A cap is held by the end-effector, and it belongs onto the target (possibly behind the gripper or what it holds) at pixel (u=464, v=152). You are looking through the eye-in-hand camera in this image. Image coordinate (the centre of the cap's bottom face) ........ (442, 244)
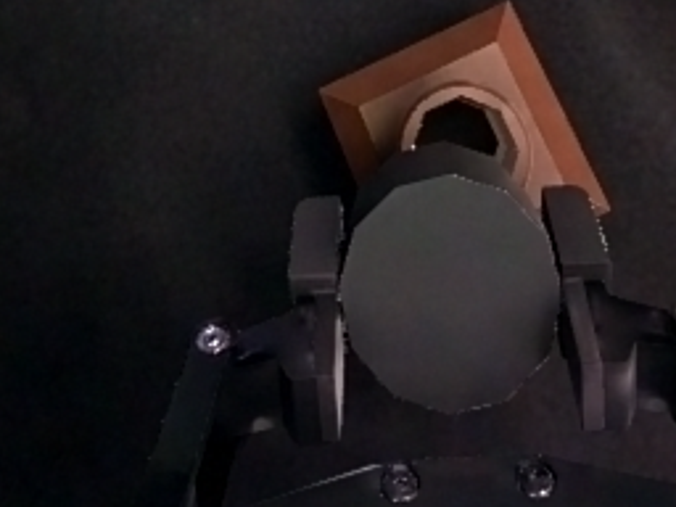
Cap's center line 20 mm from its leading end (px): (449, 287)
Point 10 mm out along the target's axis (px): (466, 154)
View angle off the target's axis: 3 degrees
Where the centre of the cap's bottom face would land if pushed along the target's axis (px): (442, 240)
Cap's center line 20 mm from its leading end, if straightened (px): (444, 260)
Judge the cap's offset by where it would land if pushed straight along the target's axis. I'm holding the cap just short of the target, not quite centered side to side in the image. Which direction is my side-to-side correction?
Rightward.
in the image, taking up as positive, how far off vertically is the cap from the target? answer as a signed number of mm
-15 mm
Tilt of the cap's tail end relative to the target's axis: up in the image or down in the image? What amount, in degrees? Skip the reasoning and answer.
Down, 11 degrees
